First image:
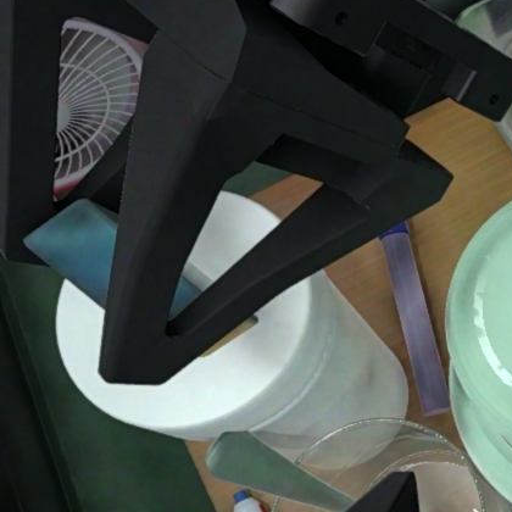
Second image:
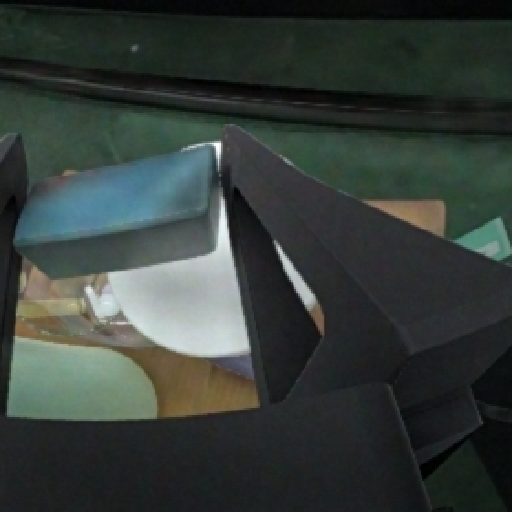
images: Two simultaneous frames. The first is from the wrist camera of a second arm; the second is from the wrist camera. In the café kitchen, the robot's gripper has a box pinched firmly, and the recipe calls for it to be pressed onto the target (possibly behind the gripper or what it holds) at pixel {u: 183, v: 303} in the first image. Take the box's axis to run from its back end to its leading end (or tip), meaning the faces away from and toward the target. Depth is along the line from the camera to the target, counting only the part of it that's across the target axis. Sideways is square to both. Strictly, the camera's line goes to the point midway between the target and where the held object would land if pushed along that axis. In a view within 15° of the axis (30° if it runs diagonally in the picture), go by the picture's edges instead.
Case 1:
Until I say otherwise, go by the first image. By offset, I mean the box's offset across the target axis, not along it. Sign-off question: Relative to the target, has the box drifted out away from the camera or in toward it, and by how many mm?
In toward the camera, 14.3 mm
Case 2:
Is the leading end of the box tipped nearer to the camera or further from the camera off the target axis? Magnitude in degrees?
Nearer, 8°
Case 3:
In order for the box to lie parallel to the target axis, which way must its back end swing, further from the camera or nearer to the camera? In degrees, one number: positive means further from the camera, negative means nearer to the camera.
-8
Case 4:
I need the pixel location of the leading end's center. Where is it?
(177, 295)
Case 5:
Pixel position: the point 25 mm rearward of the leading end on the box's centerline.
(111, 268)
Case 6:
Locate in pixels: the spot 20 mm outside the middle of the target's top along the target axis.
(152, 284)
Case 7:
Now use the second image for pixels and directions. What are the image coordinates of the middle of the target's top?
(213, 244)
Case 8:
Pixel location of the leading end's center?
(136, 239)
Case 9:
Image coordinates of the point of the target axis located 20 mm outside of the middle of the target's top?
(200, 229)
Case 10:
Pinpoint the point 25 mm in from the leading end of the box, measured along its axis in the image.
(113, 198)
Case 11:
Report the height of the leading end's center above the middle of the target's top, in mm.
33.3 mm
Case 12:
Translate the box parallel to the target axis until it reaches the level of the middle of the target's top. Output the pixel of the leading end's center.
(169, 262)
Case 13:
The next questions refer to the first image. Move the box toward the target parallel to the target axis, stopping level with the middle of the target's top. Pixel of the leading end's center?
(226, 326)
